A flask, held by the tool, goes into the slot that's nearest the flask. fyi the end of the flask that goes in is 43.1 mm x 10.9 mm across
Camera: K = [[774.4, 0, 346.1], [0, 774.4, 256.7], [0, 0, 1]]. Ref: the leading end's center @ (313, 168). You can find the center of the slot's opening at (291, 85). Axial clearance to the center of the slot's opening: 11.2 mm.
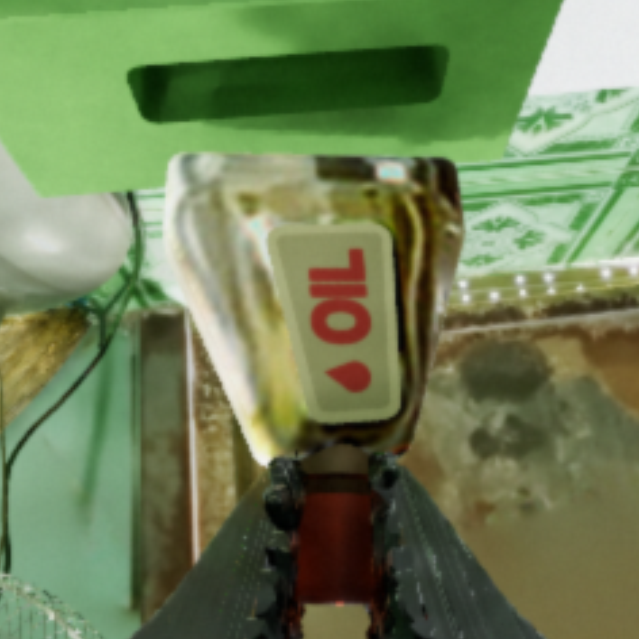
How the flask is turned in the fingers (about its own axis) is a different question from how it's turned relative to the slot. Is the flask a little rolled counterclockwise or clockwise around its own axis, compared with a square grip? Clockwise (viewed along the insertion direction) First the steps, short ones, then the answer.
Across its leading end, its midline runs from (169, 165) to (447, 170)
Square in the fingers, that would run from (172, 177) to (452, 159)
So it's rolled about 9° clockwise
So: clockwise
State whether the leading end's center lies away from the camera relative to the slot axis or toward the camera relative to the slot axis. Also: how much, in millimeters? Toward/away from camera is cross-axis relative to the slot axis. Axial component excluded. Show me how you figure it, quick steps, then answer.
Leading end at (313, 168), slot at (291, 85)
Gap along the axis ≈ 11.2 mm
Pushed straight in, it lands at (307, 106)
Its miss has a component of 22.1 px away from the camera
Scale that way ≈ 3.92 px/mm
Offset = 22.1 / 3.92 = 5.6 mm
So: 5.6 mm away
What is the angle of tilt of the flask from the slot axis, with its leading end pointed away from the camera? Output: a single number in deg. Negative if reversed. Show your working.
If it were straight, the flask would be seen about 59° from end-on
It's seen about 59° from end-on
Its back end leans 59 - 59 = 0°
So: 0
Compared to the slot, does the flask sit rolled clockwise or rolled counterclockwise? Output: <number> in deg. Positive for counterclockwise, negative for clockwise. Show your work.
Across its leading end, its midline runs from (169, 165) to (447, 170)
Matched to the slot, that would run from (172, 177) to (452, 158)
So it's rolled about 9° clockwise
So: -9
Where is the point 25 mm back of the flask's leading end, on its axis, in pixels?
(327, 324)
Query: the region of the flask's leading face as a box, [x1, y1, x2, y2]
[168, 146, 457, 187]
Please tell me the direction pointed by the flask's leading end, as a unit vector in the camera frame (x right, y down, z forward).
[-0.09, -0.91, 0.41]
